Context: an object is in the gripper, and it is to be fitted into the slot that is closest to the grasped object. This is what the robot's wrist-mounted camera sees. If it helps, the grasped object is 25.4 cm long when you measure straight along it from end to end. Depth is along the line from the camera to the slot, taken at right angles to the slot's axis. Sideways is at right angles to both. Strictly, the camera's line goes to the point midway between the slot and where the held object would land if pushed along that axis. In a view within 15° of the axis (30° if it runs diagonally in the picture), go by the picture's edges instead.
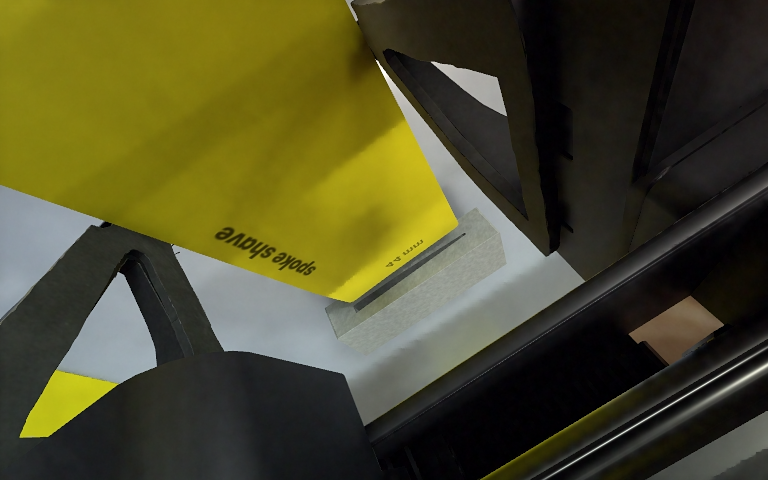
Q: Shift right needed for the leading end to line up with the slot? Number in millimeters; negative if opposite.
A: 0
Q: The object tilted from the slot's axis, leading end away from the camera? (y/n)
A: Yes
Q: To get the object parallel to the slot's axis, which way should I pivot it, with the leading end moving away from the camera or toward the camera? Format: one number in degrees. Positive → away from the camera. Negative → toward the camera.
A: -9.1
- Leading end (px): (403, 264)
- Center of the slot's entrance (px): (408, 270)
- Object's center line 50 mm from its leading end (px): (368, 235)
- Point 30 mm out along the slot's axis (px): (390, 246)
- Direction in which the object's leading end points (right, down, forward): [0.36, 0.31, 0.88]
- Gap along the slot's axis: 9 mm
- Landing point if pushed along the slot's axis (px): (408, 270)
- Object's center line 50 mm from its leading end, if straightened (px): (368, 216)
